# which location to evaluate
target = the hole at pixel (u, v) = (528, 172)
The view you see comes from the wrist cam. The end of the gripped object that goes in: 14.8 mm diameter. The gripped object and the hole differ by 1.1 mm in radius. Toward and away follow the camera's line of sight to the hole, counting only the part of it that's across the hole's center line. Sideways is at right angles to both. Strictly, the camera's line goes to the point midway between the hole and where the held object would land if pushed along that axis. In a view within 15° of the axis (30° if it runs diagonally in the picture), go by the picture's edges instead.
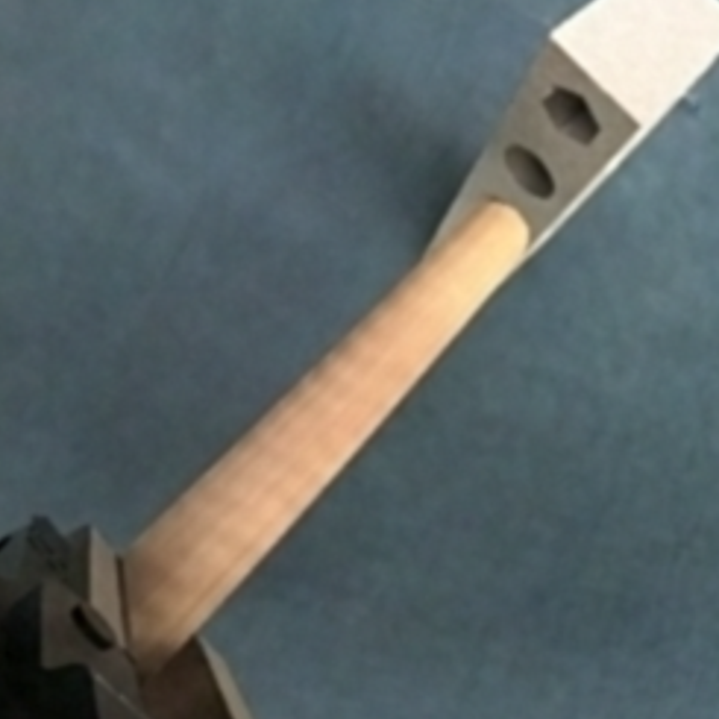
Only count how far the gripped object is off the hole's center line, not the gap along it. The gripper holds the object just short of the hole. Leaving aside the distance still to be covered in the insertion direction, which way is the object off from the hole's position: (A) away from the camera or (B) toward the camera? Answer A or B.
B
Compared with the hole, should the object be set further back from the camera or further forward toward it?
Further back
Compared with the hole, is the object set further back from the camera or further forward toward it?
Further forward
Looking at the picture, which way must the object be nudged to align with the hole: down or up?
Up
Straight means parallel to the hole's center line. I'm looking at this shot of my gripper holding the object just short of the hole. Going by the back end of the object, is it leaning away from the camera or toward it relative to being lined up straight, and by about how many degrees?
Toward the camera, 21°
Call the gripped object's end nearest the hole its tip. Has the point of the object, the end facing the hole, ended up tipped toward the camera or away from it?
Away from it
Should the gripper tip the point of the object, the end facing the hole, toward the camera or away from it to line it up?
Toward the camera
